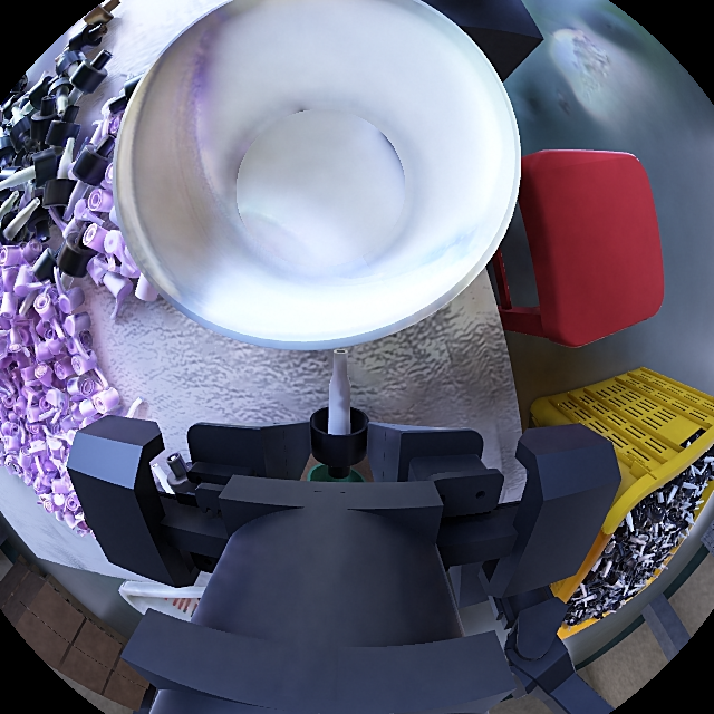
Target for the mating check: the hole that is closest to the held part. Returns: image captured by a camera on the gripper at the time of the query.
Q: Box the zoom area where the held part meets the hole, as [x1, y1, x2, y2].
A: [220, 310, 440, 530]
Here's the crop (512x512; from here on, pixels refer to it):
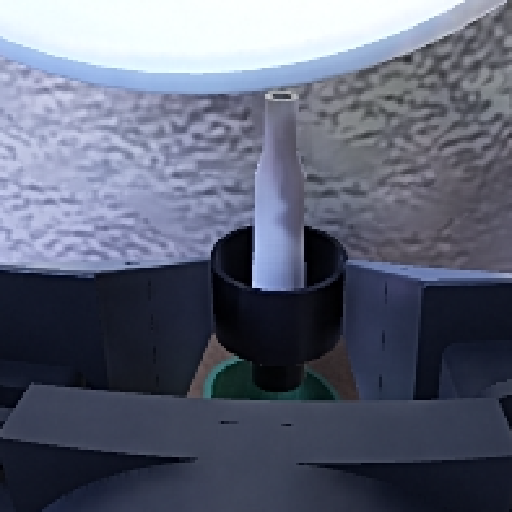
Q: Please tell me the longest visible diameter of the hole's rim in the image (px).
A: 130 px
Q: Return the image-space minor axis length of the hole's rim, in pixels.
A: 83 px
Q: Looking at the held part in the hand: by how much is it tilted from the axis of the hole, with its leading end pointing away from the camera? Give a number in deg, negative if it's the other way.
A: 3
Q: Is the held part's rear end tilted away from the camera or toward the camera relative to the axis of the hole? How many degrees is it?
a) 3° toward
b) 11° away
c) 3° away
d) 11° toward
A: a
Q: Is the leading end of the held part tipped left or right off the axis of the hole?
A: Right
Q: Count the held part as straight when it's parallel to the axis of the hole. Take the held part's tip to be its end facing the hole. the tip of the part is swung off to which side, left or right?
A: right
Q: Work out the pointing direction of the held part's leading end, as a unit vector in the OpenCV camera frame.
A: [-0.04, 0.94, 0.33]
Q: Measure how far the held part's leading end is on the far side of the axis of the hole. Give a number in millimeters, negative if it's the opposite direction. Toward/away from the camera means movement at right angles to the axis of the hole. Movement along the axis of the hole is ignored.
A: 1.8
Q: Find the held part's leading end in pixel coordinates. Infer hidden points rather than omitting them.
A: (277, 375)
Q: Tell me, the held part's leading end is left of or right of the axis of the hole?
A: Left
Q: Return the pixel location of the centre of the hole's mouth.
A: (274, 399)
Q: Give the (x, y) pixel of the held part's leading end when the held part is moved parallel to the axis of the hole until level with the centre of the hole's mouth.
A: (272, 394)
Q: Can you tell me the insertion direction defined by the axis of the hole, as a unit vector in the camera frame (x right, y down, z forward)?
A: [-0.24, 0.92, 0.30]
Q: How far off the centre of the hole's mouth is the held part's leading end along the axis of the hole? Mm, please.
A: 6.7 mm
